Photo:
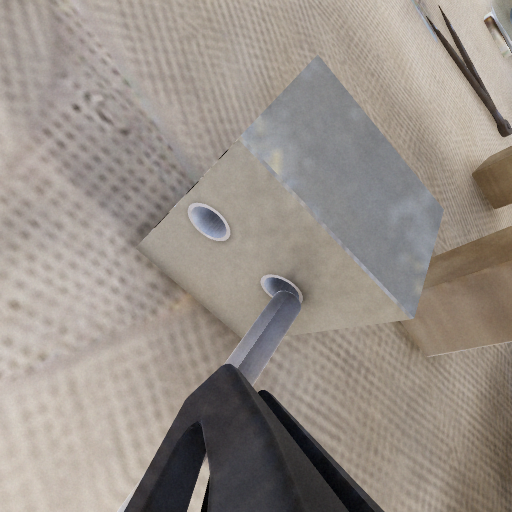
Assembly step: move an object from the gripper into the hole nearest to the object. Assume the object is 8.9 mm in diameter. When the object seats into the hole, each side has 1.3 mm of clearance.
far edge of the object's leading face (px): (285, 306)
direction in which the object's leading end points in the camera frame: [0.52, -0.61, 0.60]
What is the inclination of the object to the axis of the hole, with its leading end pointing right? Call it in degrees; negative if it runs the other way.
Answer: 5
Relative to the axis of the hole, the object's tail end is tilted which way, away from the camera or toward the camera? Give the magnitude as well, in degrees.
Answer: toward, 5°
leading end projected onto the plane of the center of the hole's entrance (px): (291, 296)
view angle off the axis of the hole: 60°
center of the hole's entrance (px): (281, 290)
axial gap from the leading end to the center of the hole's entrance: 1 mm
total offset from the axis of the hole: 4 mm
